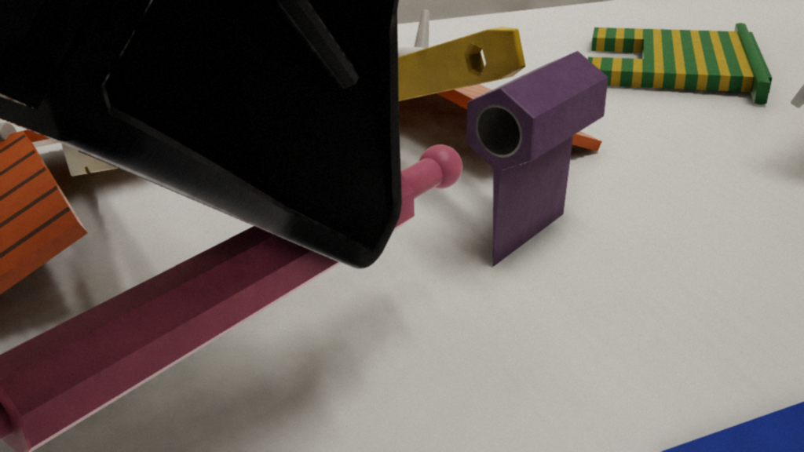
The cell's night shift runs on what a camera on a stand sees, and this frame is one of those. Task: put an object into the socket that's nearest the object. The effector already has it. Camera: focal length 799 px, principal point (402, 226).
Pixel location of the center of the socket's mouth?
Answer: (498, 131)
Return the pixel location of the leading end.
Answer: (453, 159)
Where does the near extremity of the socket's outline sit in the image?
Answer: (516, 121)
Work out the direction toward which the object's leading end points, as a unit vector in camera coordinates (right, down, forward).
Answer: [0.63, -0.38, 0.68]
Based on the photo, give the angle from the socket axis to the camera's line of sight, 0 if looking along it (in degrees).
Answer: 38 deg
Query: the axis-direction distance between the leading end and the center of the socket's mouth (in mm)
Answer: 20.5 mm
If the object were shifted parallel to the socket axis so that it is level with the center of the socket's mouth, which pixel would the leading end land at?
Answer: (506, 130)
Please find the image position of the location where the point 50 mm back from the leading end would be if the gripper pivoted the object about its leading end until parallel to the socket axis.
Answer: (274, 258)
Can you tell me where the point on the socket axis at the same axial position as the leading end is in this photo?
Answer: (444, 160)
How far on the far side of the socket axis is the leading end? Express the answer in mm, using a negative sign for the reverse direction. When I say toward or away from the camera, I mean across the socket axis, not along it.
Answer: -2.3
